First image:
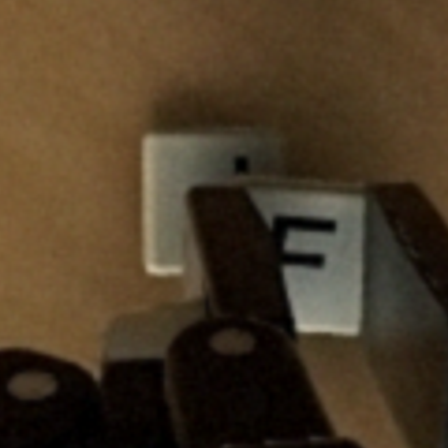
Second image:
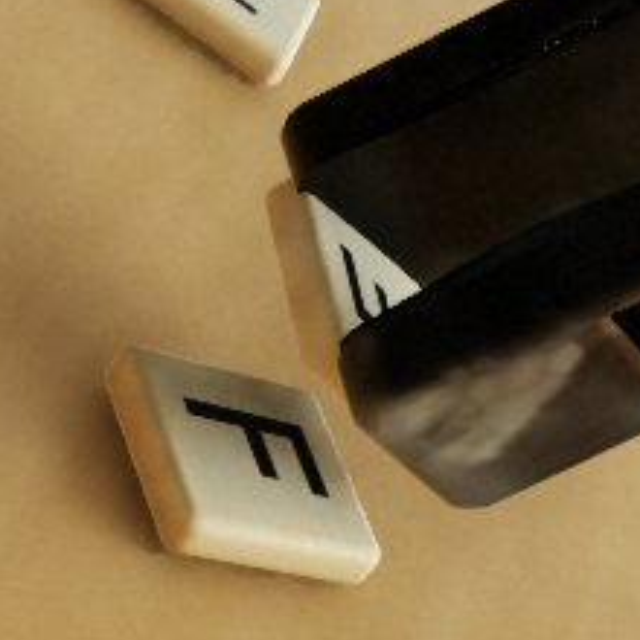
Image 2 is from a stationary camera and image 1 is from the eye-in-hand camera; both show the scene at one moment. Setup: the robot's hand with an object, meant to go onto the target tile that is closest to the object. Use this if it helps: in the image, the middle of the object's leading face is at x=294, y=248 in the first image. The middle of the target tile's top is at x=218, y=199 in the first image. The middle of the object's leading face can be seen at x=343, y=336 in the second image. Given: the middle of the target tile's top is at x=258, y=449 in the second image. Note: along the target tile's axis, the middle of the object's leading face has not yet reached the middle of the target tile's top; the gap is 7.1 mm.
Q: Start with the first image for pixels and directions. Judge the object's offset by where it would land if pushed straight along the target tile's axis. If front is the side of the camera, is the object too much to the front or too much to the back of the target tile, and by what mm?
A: Too much to the back, 7.2 mm.

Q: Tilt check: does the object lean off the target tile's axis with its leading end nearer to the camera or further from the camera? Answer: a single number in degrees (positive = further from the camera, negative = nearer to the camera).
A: +9

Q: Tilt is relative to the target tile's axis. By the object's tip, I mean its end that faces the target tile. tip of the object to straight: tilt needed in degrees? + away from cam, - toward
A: -9°
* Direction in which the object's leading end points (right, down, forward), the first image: [-0.06, -0.23, 0.97]

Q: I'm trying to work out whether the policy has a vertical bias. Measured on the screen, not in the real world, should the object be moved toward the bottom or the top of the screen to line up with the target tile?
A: Top

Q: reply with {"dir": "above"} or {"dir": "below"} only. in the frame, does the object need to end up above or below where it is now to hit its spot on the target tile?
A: {"dir": "above"}
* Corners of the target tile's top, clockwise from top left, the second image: x=120, y=334, x=318, y=387, x=391, y=561, x=188, y=520
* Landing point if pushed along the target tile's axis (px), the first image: x=276, y=249

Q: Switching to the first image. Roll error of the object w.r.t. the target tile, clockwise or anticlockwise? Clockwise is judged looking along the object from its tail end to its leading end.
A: Clockwise

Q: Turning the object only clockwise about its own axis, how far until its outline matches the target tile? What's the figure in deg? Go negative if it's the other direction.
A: -5
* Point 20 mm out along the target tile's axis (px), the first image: x=264, y=192
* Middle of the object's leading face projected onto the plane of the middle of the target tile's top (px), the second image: x=295, y=395
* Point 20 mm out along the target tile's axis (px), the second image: x=403, y=272
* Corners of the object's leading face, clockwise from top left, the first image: x=229, y=170, x=379, y=183, x=356, y=324, x=210, y=313

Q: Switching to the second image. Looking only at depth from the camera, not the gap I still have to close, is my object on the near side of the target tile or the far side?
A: It's on the far side.

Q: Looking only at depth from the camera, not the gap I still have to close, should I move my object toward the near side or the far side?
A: Toward the near side.
